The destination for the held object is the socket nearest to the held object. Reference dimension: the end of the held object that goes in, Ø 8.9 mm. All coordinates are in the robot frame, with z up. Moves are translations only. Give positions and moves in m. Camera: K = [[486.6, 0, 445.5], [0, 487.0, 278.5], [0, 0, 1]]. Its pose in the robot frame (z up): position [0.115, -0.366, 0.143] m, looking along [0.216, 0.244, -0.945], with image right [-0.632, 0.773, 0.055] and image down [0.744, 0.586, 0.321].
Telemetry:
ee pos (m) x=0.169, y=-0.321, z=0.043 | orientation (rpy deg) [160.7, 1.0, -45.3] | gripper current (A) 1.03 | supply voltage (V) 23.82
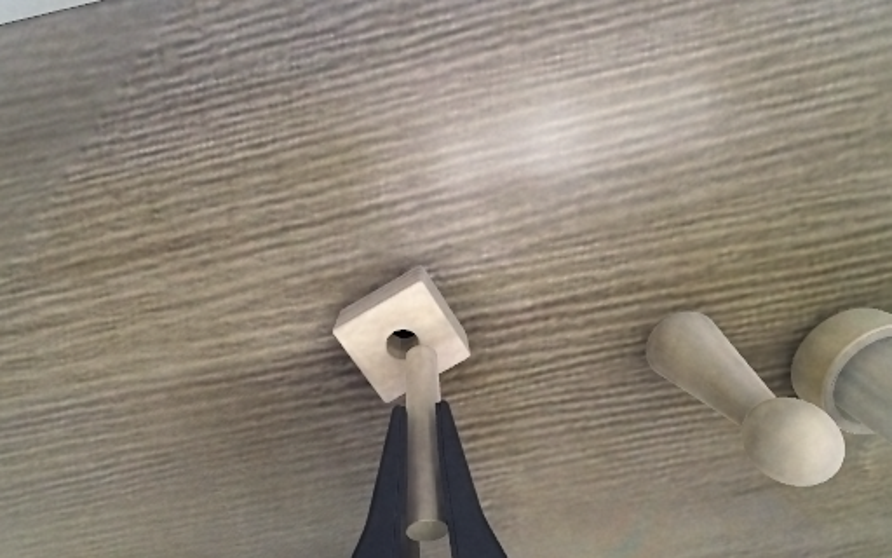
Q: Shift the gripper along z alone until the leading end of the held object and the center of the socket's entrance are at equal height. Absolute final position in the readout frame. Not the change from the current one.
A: x=0.169, y=-0.321, z=0.038
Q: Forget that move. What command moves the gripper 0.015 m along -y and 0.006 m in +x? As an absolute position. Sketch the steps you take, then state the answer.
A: Now at x=0.169, y=-0.321, z=0.043
Move by x=0.006, y=-0.015, z=0.000
x: 0.169 + 0.006 = 0.175
y: -0.321 - 0.015 = -0.336
z: 0.043 + 0.000 = 0.043
So: x=0.175, y=-0.336, z=0.043
